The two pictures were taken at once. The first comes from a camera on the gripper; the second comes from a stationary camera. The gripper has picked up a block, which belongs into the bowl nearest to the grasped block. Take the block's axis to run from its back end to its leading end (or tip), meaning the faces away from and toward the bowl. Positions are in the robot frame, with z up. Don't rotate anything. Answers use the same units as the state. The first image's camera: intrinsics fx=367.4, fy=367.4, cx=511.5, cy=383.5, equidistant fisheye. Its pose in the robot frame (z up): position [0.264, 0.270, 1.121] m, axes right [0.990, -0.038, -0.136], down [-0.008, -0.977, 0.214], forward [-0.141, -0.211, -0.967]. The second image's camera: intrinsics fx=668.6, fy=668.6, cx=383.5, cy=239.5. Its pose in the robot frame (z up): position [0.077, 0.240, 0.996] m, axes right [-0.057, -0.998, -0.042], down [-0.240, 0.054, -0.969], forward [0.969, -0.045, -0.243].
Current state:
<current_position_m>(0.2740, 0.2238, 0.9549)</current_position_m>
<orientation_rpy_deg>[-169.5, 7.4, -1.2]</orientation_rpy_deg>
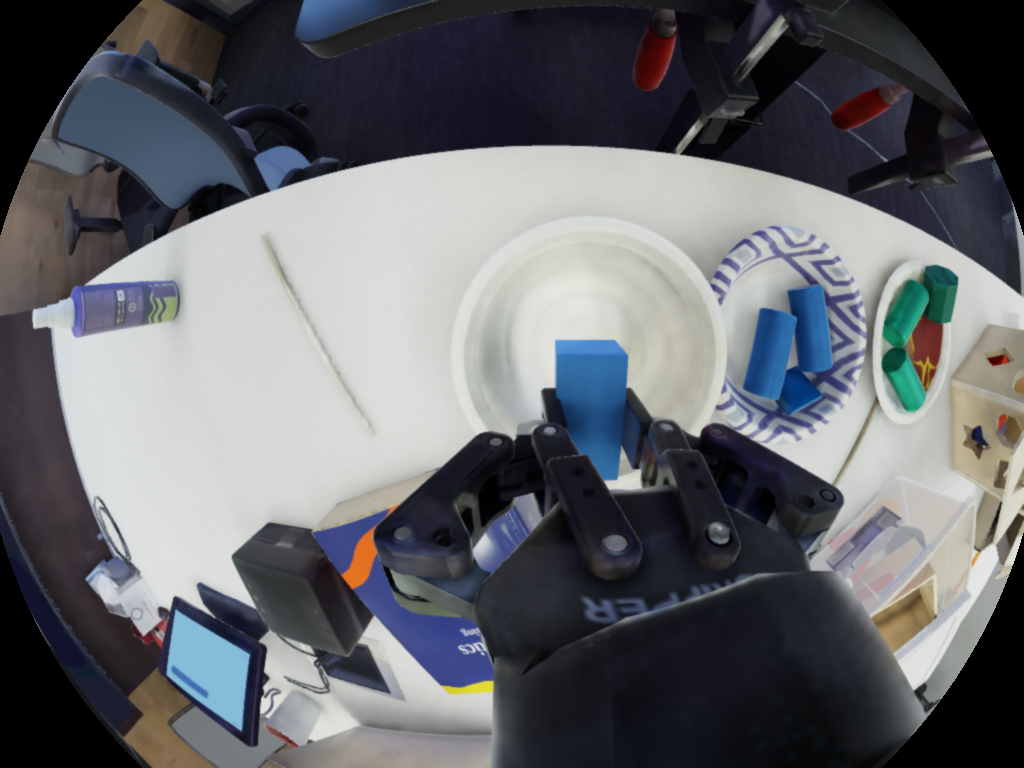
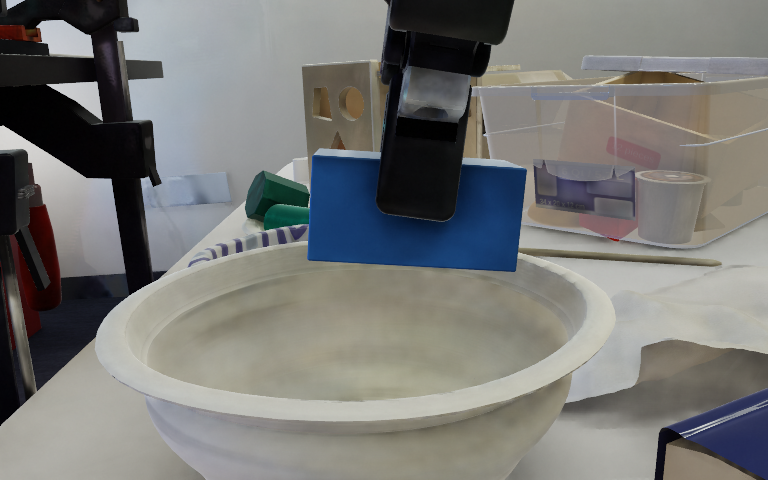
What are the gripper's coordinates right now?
(0.2740, 0.2238, 0.9549)
